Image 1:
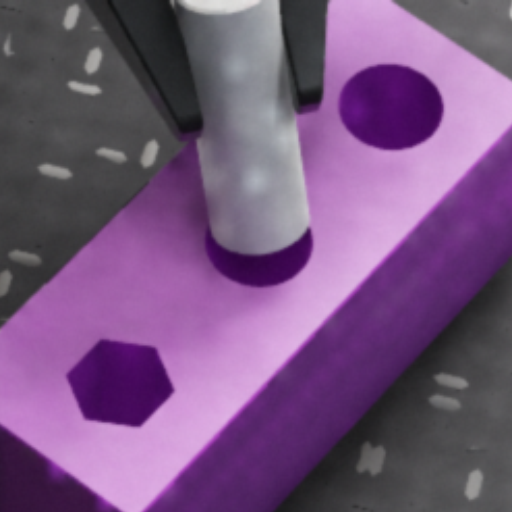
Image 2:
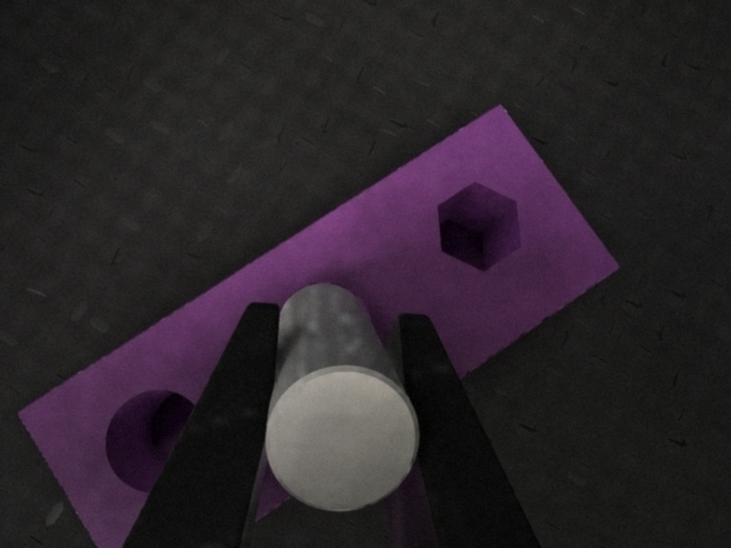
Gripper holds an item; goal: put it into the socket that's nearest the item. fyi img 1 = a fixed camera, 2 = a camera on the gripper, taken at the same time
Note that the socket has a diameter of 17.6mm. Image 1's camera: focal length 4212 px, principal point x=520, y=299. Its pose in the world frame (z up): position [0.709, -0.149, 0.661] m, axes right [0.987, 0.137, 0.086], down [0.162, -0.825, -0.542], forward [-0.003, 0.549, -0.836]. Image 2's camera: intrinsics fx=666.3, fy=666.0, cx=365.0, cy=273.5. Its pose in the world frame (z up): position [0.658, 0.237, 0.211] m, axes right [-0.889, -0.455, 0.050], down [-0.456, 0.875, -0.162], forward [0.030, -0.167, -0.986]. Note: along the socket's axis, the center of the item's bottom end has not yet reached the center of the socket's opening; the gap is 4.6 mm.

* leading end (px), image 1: x=260, y=224
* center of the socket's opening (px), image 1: x=258, y=241
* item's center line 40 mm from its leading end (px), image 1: x=230, y=26
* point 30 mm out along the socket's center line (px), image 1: x=265, y=135
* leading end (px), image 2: x=323, y=327
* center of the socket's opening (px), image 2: x=324, y=329
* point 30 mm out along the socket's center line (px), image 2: x=321, y=311
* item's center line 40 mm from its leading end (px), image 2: x=337, y=410
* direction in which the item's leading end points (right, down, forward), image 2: [-0.11, -0.16, 0.98]
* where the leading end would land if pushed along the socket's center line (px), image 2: x=323, y=330
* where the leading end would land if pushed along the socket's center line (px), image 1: x=259, y=240

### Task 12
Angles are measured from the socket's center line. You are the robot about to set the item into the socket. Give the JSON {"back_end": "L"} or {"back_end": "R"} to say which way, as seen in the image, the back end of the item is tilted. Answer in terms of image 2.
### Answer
{"back_end": "R"}

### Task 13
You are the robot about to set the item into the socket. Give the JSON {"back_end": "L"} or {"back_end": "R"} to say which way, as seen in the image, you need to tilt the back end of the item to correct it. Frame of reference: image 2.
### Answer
{"back_end": "L"}

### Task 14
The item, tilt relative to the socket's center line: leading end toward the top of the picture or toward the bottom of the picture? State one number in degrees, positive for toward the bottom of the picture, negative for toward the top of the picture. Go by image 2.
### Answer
-18

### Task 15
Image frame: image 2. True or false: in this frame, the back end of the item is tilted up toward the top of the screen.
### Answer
False

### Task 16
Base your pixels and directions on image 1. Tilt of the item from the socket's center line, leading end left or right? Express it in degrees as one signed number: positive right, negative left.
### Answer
10

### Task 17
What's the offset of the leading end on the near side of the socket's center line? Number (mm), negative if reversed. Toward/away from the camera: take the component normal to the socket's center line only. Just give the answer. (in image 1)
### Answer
-0.2
